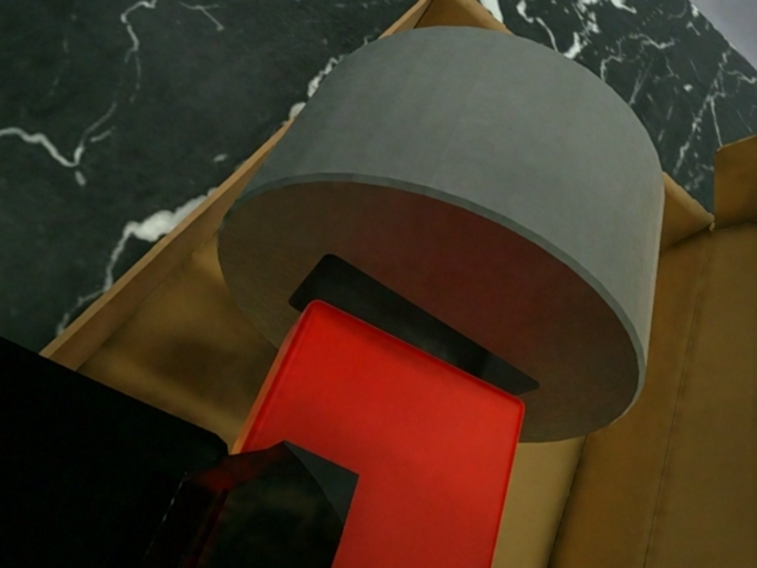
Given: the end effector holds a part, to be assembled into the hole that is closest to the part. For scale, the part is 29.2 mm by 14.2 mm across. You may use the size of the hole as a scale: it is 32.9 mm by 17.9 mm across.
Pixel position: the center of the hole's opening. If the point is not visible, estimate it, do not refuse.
[407, 342]
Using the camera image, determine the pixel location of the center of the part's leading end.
[403, 363]
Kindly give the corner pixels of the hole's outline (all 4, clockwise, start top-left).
[328, 250], [545, 386], [467, 411], [285, 302]
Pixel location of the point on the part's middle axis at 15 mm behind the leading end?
[363, 479]
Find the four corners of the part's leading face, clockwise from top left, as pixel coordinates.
[314, 292], [530, 400], [472, 418], [288, 330]
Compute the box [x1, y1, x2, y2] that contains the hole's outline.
[285, 250, 545, 411]
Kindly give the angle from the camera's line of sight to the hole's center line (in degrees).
62 degrees
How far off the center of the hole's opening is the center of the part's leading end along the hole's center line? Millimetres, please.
4.5 mm
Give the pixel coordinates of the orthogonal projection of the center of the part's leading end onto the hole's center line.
[396, 370]
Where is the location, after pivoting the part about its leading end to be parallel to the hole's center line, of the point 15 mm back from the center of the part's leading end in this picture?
[358, 475]
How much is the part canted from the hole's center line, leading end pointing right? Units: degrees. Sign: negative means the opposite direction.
-2
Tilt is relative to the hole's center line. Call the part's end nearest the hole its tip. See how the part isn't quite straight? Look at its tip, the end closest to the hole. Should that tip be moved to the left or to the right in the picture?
Right
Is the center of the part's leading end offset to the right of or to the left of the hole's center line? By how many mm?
Right, 0.4 mm
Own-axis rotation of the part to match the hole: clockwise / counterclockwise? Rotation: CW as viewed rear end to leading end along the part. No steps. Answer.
Clockwise
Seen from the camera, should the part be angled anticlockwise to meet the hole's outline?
No
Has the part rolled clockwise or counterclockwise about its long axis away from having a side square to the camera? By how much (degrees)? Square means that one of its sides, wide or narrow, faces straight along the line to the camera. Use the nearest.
Clockwise, 17 degrees
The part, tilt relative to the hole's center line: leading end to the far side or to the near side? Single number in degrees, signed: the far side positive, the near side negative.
-4
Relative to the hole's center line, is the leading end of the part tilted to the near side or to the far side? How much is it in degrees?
Near side, 4 degrees
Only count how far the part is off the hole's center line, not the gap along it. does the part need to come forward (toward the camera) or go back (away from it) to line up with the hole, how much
back, 2.7 mm
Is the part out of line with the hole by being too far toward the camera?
Yes
